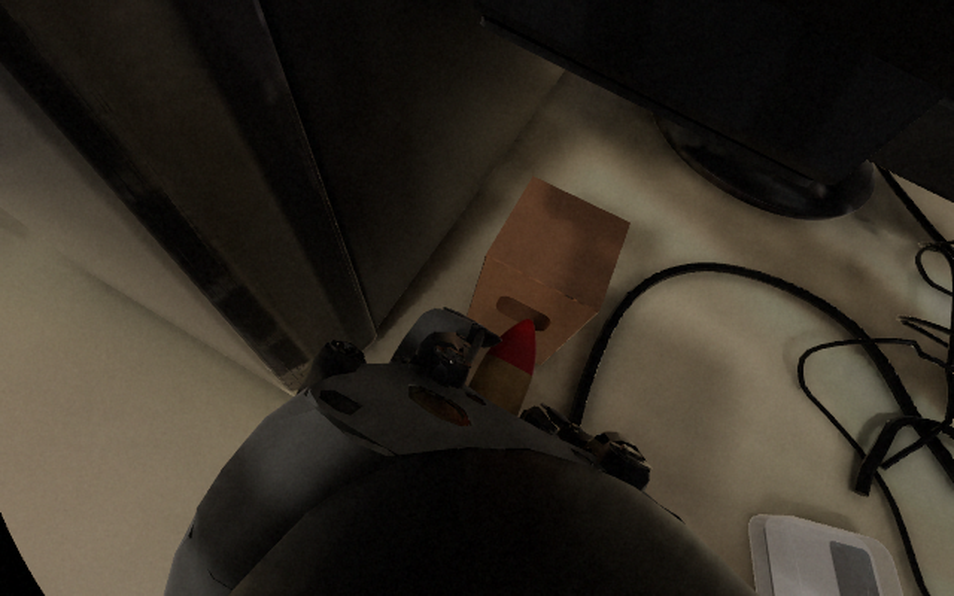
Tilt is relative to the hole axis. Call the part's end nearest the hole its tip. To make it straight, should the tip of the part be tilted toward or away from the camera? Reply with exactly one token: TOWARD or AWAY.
AWAY
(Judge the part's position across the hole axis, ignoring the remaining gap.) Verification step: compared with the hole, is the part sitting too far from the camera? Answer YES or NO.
NO
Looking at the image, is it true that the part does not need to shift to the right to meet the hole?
Yes
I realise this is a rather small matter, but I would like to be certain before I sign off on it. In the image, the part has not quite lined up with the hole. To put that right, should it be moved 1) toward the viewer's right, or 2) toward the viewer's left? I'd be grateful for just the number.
2
